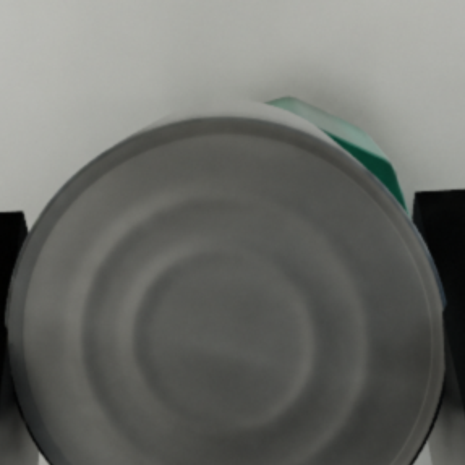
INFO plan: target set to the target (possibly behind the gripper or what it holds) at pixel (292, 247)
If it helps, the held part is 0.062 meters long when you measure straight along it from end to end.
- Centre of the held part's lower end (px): (231,244)
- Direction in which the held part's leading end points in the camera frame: [0.07, -0.07, 1.00]
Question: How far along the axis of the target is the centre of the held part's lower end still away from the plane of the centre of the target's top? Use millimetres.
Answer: Hard to tell when looking along the axis: roughly 13 to 33 mm. A side view would settle it.
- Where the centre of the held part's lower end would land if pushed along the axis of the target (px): (231,222)
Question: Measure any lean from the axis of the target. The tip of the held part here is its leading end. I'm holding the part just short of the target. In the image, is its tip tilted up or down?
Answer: Down
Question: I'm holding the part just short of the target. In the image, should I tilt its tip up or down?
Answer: Up
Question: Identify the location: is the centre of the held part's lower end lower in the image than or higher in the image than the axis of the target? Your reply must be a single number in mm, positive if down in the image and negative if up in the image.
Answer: -4
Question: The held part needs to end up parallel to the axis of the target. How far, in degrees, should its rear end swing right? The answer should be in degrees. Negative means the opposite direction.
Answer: 1
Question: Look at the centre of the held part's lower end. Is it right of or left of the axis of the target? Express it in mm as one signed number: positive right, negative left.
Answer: -10
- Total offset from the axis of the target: 11 mm
